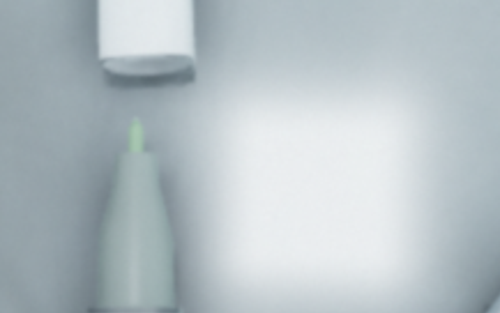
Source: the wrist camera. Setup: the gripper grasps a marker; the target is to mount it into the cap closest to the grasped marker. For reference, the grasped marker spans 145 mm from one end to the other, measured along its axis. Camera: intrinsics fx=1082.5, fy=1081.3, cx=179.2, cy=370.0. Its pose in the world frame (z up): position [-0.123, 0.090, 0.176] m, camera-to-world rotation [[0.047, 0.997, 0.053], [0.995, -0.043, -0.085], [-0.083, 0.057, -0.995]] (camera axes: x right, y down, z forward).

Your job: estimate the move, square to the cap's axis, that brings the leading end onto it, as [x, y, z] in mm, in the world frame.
[0.0, 2.1, -0.5]
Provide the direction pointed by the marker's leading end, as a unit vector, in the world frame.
[-1.00, 0.05, -0.01]
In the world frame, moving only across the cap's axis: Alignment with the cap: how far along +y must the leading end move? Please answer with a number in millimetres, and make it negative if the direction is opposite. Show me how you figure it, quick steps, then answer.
Move right ≈ 2.1 mm, along [0.02, 0.99, -0.11]
Move to the far side ≈ 0.3 mm, along [0.00, -0.11, -0.99]
y: 2.1 × 0.99 + 0.3 × -0.11 = 2.0 mm
Answer: 2.0
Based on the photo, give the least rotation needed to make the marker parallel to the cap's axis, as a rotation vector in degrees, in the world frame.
[0, 1, 2]
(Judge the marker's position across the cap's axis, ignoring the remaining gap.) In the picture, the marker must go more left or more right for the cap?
More right
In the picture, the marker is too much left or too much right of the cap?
Too much left
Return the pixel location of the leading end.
[135, 116]
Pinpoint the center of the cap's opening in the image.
[148, 66]
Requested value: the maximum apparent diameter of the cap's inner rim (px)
80
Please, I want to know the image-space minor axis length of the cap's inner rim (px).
18
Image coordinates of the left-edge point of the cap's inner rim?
[107, 67]
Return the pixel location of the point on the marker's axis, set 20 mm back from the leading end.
[135, 246]
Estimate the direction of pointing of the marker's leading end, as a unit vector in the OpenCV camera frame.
[0.00, -1.00, -0.05]
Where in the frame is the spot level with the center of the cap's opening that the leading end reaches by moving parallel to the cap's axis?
[134, 66]
